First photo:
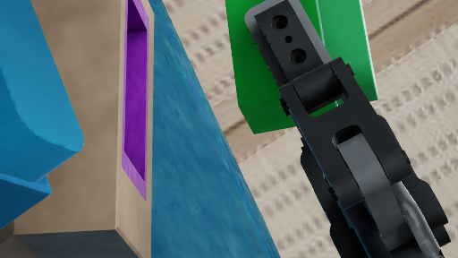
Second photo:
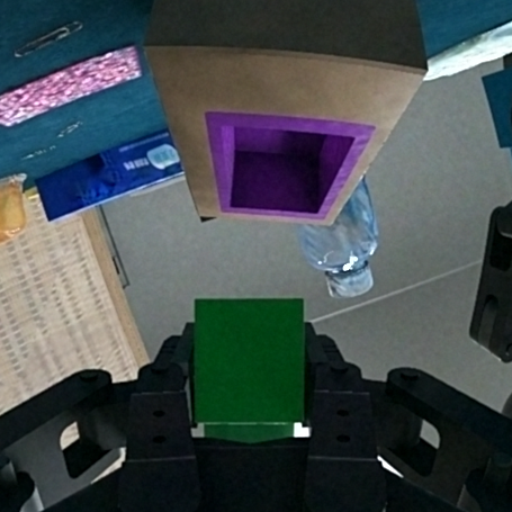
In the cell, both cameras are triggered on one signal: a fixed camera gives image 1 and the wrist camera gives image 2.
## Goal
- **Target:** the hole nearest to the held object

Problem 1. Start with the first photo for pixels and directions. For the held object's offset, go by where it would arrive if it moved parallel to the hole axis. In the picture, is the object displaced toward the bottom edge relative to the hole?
No
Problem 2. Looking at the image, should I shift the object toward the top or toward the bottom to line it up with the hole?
Shift it toward the bottom of the image.
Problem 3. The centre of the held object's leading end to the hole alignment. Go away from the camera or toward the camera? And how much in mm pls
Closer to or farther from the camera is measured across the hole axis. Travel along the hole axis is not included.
Toward, 13.7 mm
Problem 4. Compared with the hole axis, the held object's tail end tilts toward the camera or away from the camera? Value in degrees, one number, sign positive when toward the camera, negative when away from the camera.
2
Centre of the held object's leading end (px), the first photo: (237, 50)
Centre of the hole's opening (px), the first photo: (136, 87)
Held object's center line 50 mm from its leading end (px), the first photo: (361, 25)
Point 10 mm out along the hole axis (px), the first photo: (161, 85)
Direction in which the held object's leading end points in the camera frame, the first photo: [-0.97, 0.18, 0.16]
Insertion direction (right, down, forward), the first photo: [-0.99, 0.06, 0.12]
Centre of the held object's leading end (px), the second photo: (248, 300)
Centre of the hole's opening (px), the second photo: (280, 178)
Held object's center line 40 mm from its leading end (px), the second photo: (248, 413)
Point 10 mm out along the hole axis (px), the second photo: (278, 207)
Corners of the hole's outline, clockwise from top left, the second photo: (220, 125), (356, 137), (317, 214), (229, 207)
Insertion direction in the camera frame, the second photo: [0.07, -0.98, 0.18]
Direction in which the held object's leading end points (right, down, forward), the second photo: [0.00, -1.00, 0.08]
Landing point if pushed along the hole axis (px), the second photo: (256, 194)
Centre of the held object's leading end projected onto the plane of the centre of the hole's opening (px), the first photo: (141, 57)
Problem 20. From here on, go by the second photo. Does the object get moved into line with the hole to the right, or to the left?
right
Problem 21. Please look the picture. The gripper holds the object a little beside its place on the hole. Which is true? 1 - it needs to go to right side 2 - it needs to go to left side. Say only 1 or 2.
1
